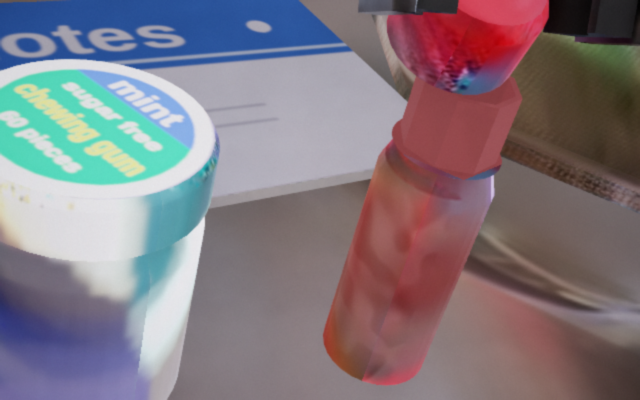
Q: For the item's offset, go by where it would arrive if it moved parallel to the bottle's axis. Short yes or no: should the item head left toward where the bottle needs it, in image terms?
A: No

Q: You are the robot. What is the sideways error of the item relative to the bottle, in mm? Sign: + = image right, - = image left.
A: -7 mm

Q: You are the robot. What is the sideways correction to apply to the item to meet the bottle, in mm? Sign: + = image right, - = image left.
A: +7 mm

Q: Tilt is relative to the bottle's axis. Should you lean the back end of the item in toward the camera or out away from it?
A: away

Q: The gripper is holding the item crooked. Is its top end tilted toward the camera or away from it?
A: toward

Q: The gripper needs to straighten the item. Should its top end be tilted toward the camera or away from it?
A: away

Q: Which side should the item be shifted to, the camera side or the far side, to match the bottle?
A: The far side, 3 mm.

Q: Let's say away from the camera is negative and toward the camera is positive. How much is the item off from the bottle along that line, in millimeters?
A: +3 mm

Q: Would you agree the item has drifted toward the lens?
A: Yes

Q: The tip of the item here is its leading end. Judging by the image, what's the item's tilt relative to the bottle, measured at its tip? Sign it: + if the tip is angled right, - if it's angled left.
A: -9°

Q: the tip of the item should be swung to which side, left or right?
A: right
